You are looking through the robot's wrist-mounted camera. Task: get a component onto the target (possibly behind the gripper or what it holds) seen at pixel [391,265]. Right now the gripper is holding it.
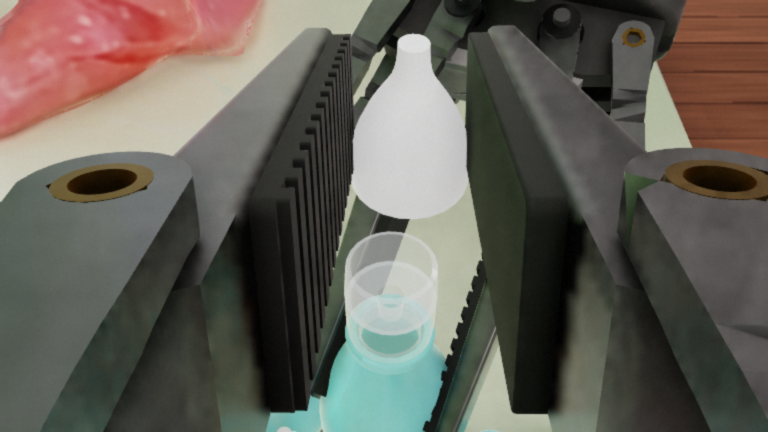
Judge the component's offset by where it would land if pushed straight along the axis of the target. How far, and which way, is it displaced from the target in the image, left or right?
3 mm right

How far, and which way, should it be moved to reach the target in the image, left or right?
3 mm left

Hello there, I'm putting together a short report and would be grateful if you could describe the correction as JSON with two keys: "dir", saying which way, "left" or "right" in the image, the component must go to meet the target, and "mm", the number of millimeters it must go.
{"dir": "left", "mm": 3}

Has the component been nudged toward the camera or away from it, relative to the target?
Toward it

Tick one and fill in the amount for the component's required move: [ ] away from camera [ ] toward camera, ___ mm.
Away from camera, 7 mm

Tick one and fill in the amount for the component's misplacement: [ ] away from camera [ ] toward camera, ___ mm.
Toward camera, 7 mm
